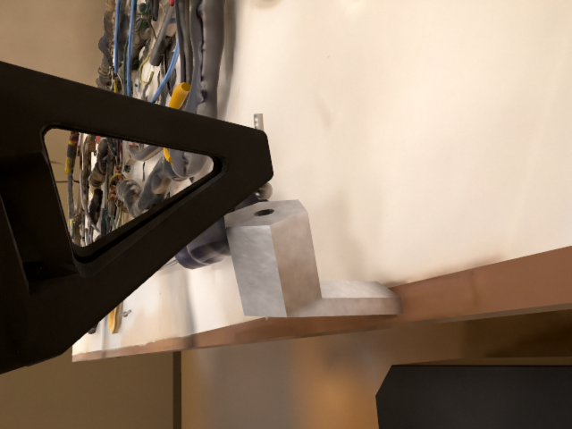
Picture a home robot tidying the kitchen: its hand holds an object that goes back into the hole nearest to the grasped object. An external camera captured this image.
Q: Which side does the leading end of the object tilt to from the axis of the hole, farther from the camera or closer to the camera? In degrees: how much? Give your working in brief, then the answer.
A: If it were straight, the object would be seen about 76° from end-on
It's seen about 85° from end-on
Its tail end leans 85 - 76 = 9° farther from the camera, so its leading end points closer to the camera
Answer: 9 degrees closer
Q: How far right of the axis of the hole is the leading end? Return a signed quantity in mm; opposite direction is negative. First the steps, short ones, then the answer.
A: Leading end at (264, 199), hole at (263, 212)
Gap along the axis ≈ 4.3 mm
Pushed straight in, it lands at (266, 212)
Its miss has a component of 2.6 px right
Scale that way ≈ 3.2 px/mm
Offset = 2.6 / 3.2 = 0.8 mm
Answer: 0.8
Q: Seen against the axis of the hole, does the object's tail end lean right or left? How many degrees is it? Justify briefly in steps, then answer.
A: Leading end at (264, 199)
20 mm back along its center line: (260, 133)
If it were straight, that would be at (251, 135)
The difference has a component of 8.4 px right
At about 3.32 px/mm, that's 8.4 / 3.32 = 2.5 mm
Its tail end leans asin(2.5 / 20) = 7° that way, so its leading end points left
Answer: 7 degrees right
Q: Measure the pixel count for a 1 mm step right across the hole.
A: 3.2
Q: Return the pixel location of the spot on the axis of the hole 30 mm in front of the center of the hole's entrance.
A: (245, 116)
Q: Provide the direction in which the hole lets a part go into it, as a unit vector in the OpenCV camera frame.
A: [0.17, 0.94, 0.28]
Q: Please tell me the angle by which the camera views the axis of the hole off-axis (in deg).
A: 74
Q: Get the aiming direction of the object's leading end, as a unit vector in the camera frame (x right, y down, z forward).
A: [0.05, 0.99, 0.13]
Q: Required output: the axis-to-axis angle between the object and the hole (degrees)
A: 11
